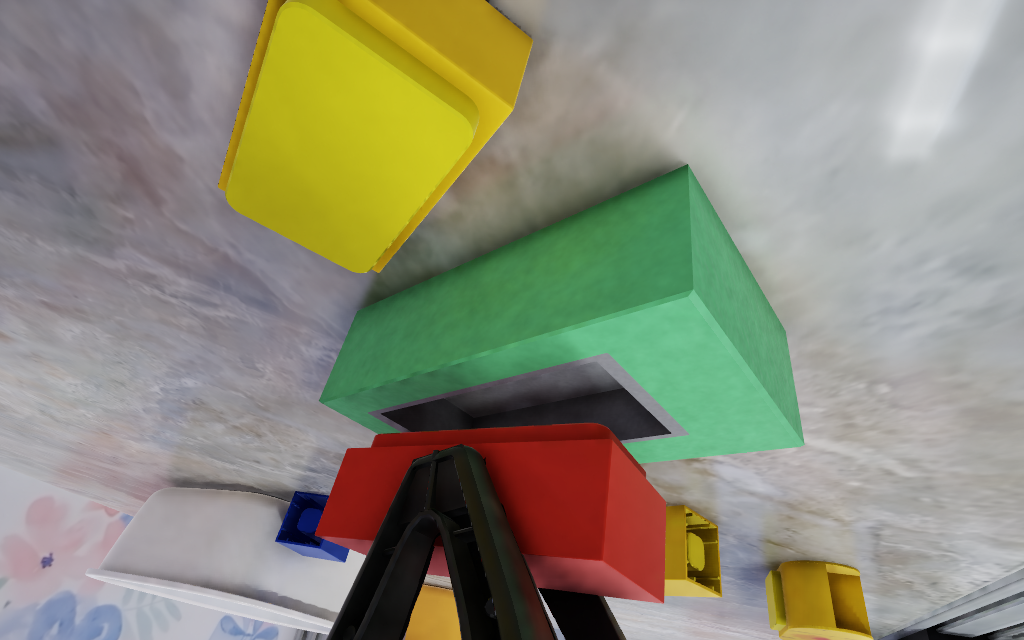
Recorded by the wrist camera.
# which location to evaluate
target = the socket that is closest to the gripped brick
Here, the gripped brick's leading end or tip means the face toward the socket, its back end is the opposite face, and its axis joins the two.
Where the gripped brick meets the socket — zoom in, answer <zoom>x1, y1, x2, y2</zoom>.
<zoom>200, 60, 780, 640</zoom>
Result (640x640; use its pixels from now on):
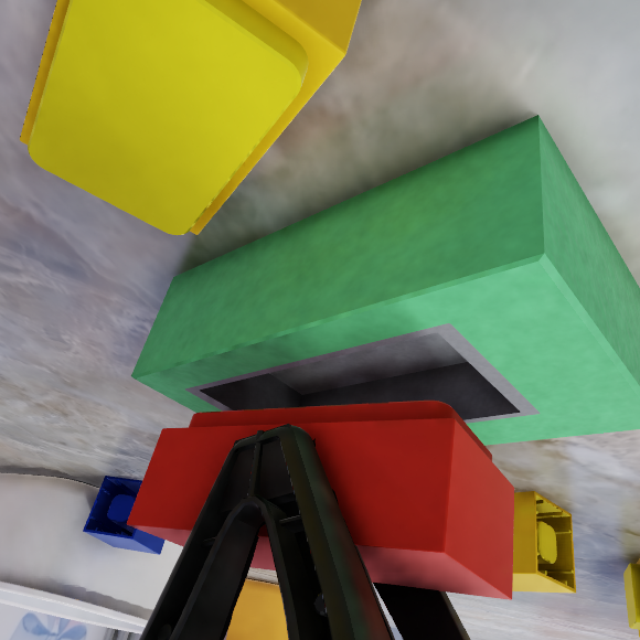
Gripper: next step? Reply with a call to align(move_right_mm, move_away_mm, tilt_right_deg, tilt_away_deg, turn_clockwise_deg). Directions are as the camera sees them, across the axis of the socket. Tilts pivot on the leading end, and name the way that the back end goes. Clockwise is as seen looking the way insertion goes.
align(1.5, 4.2, 1, -1, -9)
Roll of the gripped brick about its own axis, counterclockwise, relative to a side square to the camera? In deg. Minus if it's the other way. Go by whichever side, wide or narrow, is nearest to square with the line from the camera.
+34
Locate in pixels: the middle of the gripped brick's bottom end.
[334, 434]
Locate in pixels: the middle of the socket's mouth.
[347, 400]
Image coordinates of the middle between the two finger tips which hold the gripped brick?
[317, 481]
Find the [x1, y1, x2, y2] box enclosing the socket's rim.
[198, 332, 521, 443]
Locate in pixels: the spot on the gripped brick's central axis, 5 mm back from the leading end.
[329, 458]
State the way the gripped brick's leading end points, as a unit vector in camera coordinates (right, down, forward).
[0.18, -0.81, 0.56]
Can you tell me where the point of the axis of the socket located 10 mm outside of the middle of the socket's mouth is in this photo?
[339, 444]
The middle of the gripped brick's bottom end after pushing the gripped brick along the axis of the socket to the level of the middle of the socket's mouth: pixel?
[342, 391]
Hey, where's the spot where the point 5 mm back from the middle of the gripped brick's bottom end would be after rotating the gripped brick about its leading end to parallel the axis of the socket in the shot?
[329, 458]
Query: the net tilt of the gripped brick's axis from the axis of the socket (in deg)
2
